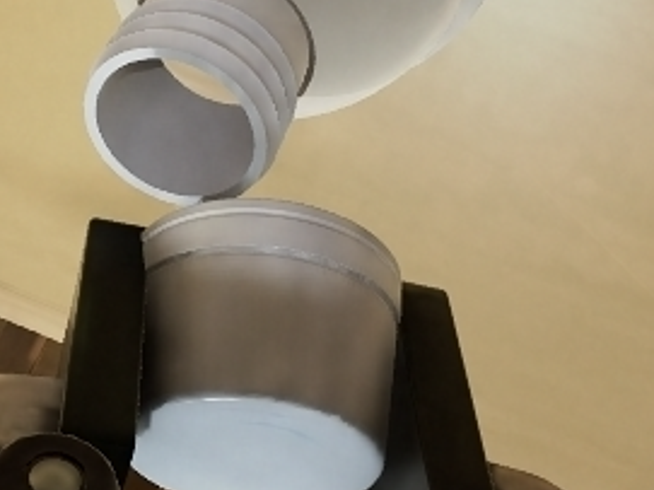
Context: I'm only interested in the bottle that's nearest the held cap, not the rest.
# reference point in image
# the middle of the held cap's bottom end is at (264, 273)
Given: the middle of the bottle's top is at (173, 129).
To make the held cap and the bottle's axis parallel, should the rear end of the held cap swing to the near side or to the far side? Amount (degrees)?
11° to the near side
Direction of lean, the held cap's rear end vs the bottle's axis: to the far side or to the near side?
Far side
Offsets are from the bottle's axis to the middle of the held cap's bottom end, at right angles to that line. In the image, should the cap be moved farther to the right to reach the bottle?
No
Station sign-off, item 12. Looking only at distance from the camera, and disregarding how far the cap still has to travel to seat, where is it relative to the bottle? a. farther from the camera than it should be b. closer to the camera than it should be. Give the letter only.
a
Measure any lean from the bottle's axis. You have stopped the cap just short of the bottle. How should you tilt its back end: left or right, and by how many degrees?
Left, 16°
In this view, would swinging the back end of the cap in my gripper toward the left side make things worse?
No
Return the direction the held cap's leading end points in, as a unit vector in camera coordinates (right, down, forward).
[0.10, -0.72, 0.68]
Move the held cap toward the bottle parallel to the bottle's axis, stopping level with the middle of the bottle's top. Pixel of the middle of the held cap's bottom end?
(292, 206)
